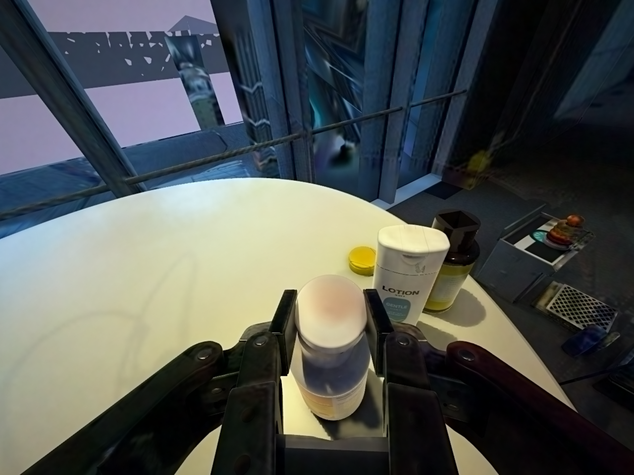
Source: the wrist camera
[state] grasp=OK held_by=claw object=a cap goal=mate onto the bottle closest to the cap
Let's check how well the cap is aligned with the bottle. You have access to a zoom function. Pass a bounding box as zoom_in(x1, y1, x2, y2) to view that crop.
zoom_in(270, 270, 390, 390)
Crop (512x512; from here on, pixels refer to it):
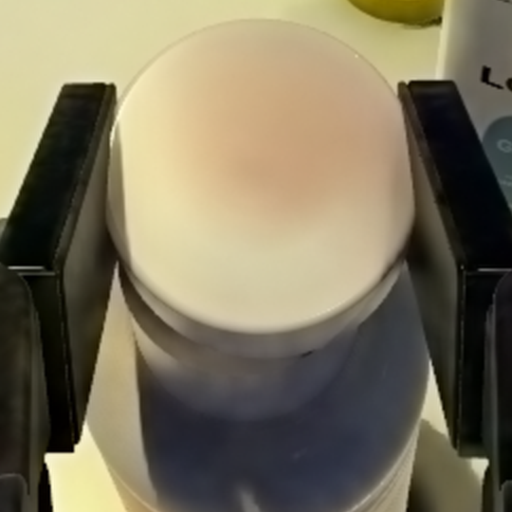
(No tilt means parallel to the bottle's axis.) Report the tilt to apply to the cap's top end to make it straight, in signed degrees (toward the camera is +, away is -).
-11°
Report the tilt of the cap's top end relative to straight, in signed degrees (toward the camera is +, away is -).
+11°
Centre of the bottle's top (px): (238, 244)
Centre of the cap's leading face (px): (260, 192)
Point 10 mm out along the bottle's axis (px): (234, 207)
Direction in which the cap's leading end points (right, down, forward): [0.08, 0.63, 0.77]
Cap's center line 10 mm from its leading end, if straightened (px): (256, 149)
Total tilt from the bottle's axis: 11°
